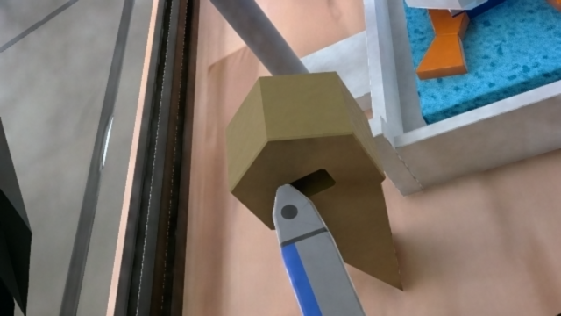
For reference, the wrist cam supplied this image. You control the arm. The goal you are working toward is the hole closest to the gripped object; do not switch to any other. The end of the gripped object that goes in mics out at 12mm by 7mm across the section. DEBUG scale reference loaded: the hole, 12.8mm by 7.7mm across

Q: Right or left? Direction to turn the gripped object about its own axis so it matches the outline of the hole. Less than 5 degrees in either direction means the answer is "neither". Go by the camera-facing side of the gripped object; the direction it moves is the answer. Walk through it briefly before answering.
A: Across its leading end, its midline runs from (275, 194) to (293, 188)
Matched to the hole, that would run from (277, 195) to (292, 186)
So it's rolled about 21° right
=> left
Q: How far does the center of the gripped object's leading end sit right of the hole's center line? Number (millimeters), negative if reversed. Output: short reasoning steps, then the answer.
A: Leading end at (284, 191), hole at (308, 186)
Gap along the axis ≈ 3.0 mm
Pushed straight in, it lands at (283, 182)
Its miss has a component of 24.3 px left
Scale that way ≈ 3.96 px/mm
Offset = 24.3 / 3.96 = 6.1 mm
=> -6.1
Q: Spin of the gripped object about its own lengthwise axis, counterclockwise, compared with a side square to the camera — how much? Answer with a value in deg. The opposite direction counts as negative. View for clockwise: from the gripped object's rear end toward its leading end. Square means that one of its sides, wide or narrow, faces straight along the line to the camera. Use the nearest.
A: -4
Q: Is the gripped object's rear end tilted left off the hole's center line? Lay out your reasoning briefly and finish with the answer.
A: Leading end at (284, 191)
30 mm back along its center line: (327, 300)
If it were straight, that would be at (300, 298)
The difference has a component of 26.9 px right
At about 4.65 px/mm, that's 26.9 / 4.65 = 5.8 mm
Its rear end leans asin(5.8 / 30) = 11° that way, so its leading end points left
=> no
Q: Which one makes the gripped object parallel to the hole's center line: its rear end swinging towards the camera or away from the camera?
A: towards
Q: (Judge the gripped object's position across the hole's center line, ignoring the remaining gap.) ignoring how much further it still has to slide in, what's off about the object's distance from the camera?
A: it's too close
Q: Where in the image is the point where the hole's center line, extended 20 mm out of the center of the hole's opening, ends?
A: (320, 251)
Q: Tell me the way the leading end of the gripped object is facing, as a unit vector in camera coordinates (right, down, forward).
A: [-0.31, -0.76, 0.57]
